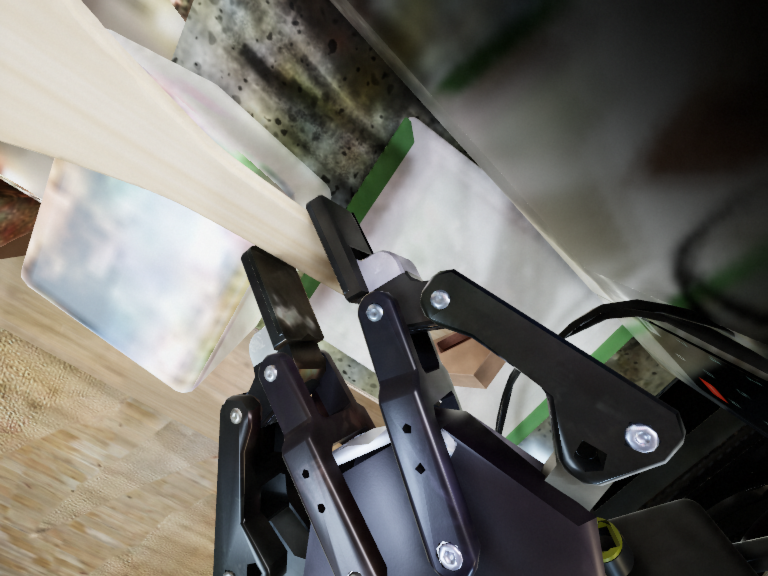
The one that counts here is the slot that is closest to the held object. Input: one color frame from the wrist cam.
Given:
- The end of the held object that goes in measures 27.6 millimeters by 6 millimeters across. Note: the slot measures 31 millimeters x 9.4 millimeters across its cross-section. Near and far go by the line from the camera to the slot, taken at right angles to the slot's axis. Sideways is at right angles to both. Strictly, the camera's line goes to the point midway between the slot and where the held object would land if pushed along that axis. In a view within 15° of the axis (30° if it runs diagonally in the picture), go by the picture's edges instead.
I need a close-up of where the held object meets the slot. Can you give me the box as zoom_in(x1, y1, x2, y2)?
zoom_in(400, 300, 510, 410)
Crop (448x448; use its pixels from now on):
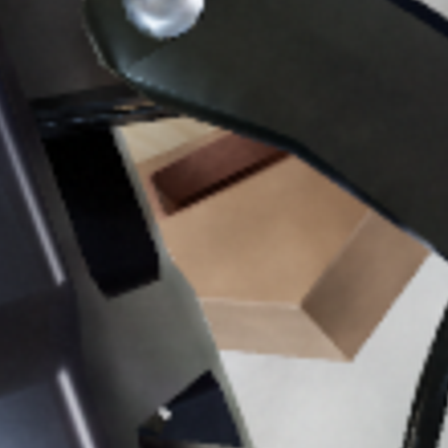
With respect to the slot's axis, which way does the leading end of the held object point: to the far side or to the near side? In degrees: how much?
far side, 12.1°
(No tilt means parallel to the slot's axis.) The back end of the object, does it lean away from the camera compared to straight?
No
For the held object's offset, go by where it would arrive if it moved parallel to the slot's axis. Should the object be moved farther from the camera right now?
No
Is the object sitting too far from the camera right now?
Yes
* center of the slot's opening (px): (234, 157)
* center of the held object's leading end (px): (182, 128)
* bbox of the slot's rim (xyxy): [149, 95, 326, 218]
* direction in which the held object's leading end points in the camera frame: [0.51, 0.34, 0.79]
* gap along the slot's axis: 0.0094 m
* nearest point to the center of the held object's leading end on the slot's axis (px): (214, 133)
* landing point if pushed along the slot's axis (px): (203, 152)
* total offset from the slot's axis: 0.0060 m
